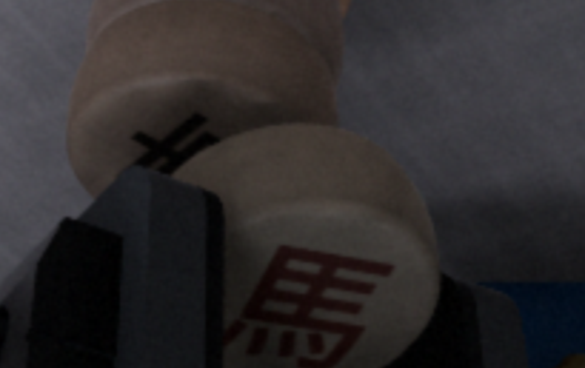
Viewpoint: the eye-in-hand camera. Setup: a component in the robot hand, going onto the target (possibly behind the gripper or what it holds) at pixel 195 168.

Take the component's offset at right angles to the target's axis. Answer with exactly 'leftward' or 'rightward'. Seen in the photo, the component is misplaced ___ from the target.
rightward

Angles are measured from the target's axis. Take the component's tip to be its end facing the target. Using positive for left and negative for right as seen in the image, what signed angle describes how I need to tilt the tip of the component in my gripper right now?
-13°

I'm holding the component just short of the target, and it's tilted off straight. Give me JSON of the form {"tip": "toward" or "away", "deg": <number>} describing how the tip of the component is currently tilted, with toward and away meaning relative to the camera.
{"tip": "away", "deg": 10}

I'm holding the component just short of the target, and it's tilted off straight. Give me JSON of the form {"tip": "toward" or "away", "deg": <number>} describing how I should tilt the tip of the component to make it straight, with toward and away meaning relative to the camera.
{"tip": "toward", "deg": 10}

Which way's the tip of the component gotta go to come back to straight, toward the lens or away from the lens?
Toward

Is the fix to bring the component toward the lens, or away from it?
Away from the lens, 0.7 mm.
